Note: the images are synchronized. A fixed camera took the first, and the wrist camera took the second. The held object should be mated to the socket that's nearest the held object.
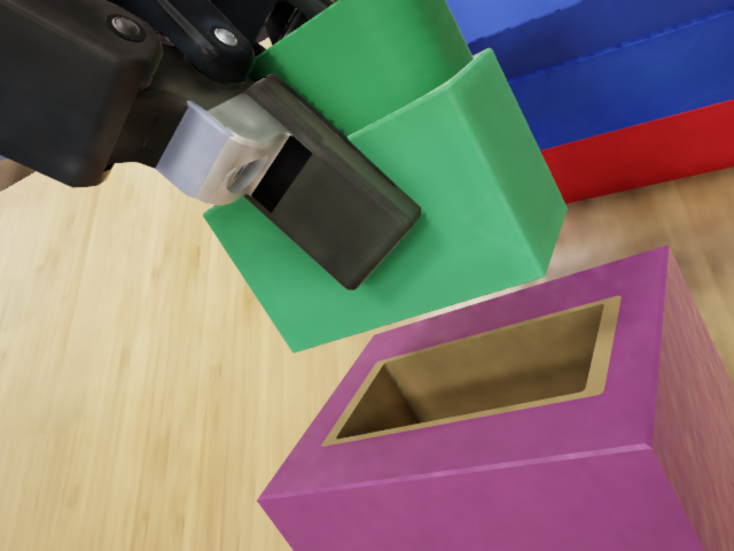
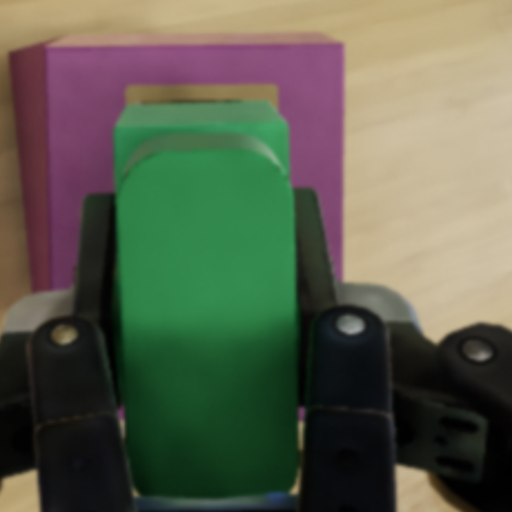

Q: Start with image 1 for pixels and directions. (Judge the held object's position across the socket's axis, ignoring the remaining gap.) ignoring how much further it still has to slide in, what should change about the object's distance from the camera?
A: make it farther
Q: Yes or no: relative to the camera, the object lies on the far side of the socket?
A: No
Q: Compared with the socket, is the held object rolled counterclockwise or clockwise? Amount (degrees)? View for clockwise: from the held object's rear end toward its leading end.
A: Counterclockwise, 1 deg
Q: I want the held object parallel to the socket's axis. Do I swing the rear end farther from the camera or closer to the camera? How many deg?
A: Farther, 1 deg
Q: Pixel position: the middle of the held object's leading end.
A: (425, 283)
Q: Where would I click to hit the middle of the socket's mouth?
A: (464, 374)
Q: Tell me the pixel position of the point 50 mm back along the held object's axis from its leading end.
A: (310, 80)
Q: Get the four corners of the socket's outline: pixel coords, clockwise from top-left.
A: (384, 362), (604, 303), (584, 391), (334, 439)
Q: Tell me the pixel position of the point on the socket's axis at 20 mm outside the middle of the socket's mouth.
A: (423, 304)
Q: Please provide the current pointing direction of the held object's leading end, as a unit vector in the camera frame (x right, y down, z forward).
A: [0.49, 0.83, 0.27]
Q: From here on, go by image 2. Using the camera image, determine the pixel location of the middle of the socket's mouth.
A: (202, 233)
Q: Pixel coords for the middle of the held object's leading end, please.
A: (201, 247)
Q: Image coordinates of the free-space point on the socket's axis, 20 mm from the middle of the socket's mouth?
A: (203, 255)
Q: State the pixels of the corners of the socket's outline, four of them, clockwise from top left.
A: (133, 101), (269, 100), (270, 362), (137, 361)
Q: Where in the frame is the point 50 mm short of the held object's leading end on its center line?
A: (207, 319)
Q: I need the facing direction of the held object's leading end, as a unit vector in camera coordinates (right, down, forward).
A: [0.05, -0.09, 0.99]
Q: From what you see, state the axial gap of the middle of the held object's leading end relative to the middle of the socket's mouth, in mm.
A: 24.7 mm
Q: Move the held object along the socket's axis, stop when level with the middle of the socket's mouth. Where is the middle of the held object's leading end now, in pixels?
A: (200, 221)
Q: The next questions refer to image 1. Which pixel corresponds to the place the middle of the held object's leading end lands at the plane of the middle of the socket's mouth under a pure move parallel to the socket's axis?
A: (475, 370)
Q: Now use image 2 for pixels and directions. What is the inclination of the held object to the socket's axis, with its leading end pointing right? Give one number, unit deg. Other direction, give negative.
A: 0
